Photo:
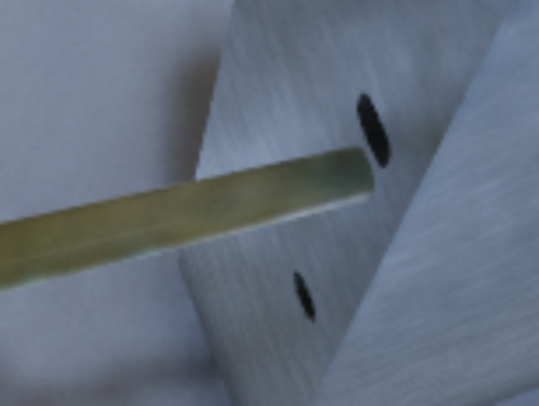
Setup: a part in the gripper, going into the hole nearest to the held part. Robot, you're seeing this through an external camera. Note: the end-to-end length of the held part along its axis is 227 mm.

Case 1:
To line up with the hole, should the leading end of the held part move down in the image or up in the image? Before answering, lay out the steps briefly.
Leading end at (360, 172), hole at (373, 130)
Gap along the axis ≈ 1.8 mm
Pushed straight in, it lands at (382, 165)
Its miss has a component of 36.0 px down in the image
Scale that way ≈ 13.07 px/mm
Offset = 36.0 / 13.07 = 2.8 mm
=> Up
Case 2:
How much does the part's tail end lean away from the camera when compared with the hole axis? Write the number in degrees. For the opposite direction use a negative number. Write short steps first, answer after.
If it were straight, the part would be seen about 75° from end-on
It's seen about 65° from end-on
Its tail end leans 75 - 65 = 10° closer to the camera, so its leading end points farther from the camera
=> -10
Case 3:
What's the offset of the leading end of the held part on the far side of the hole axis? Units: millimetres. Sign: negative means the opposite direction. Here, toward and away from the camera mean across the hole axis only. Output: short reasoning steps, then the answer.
Leading end at (360, 172), hole at (373, 130)
Gap along the axis ≈ 1.8 mm
Pushed straight in, it lands at (382, 165)
Its miss has a component of 3.3 px farther from the camera
Scale that way ≈ 3.45 px/mm
Offset = 3.3 / 3.45 = 1.0 mm
=> 1.0
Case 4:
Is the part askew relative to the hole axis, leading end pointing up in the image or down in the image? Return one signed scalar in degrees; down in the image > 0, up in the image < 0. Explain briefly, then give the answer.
Leading end at (360, 172)
20 mm back along its center line: (120, 229)
If it were straight, that would be at (116, 259)
The difference has a component of 26.7 px up in the image
At about 13.64 px/mm, that's 26.7 / 13.64 = 2.0 mm
Its tail end leans asin(2.0 / 20) = 6° that way, so its leading end points down in the image
=> 6
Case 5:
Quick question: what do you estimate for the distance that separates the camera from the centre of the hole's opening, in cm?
16.5 cm
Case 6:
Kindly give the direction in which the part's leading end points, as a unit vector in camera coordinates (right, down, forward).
[0.90, -0.16, 0.41]
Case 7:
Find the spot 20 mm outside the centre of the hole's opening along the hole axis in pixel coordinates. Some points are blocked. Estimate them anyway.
(129, 215)
